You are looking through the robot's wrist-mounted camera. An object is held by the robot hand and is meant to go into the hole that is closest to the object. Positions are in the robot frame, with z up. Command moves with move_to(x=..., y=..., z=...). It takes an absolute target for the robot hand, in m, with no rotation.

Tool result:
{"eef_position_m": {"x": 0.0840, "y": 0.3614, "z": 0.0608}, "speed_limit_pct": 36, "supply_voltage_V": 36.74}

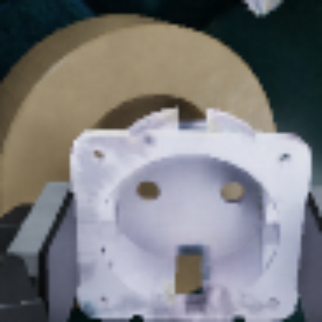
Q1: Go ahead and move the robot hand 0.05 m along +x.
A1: move_to(x=0.1340, y=0.3614, z=0.0608)
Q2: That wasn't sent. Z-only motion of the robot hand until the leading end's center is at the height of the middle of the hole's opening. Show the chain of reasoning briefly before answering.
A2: Now at {"x": 0.0840, "y": 0.3614, "z": 0.0608}
Move by {"x": 0.0000, "y": 0.0000, "z": -0.0237}
x: 0.0840 + 0.0000 = 0.0840
y: 0.3614 + 0.0000 = 0.3614
z: 0.0608 - 0.0237 = 0.0371
So: move_to(x=0.0840, y=0.3614, z=0.0371)
